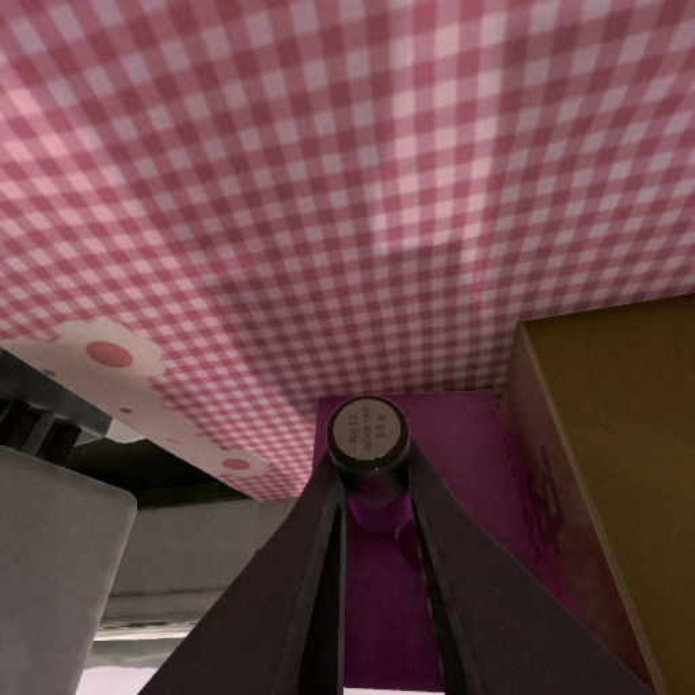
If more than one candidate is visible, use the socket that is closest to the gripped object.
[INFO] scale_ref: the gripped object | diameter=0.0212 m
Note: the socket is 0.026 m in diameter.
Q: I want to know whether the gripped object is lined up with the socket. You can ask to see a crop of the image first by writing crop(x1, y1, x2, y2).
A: crop(240, 380, 520, 660)
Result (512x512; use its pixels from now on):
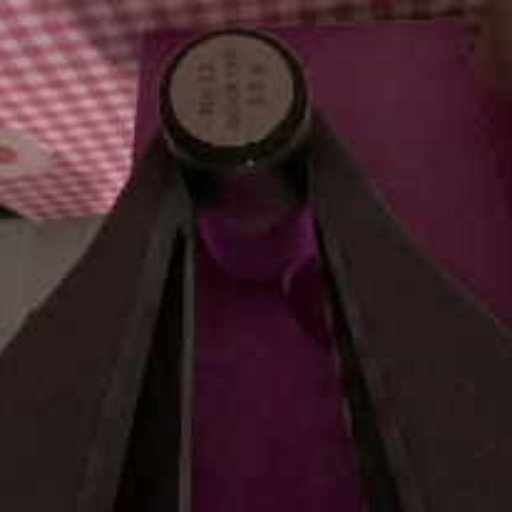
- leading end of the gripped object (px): (256, 221)
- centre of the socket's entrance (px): (353, 278)
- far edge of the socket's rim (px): (352, 207)
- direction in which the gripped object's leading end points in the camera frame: [0.13, 0.66, 0.74]
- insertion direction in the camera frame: [0.12, 0.64, 0.76]
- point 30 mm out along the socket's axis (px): (366, 228)
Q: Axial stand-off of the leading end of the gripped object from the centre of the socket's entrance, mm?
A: Unclear from nearly end-on: roughly 0 to 10 mm. A look from the side would settle it.
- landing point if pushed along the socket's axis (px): (257, 225)
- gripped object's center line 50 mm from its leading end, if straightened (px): (239, 107)
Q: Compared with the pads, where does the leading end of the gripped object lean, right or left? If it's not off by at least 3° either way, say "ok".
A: ok
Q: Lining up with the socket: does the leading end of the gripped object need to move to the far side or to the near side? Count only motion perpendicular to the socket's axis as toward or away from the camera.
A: near side
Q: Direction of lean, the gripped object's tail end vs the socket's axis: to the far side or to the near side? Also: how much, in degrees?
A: far side, 1°
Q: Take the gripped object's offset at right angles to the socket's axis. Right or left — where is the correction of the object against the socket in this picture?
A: Right
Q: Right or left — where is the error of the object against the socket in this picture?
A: Left
